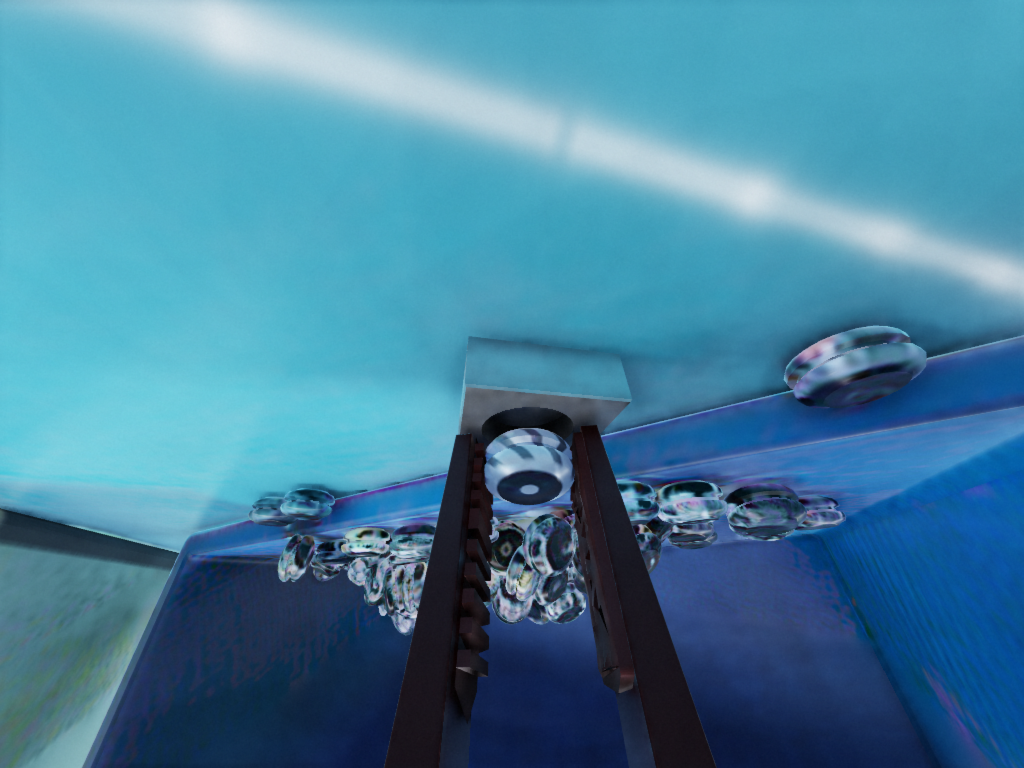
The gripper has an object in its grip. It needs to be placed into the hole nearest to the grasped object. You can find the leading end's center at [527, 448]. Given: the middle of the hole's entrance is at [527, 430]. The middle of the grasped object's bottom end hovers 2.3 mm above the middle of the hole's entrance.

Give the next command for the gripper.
Tilt the object's rear end 13 deg further from the camera, pivoting on its leading end. Shift the object 6 mm nearer to the camera. Then slide it straight in.
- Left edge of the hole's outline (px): [481, 432]
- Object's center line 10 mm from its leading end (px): [529, 482]
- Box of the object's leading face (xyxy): [490, 423, 564, 469]
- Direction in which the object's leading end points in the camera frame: [-0.01, -0.67, 0.74]
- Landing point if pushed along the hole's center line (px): [526, 440]
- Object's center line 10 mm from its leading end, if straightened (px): [529, 486]
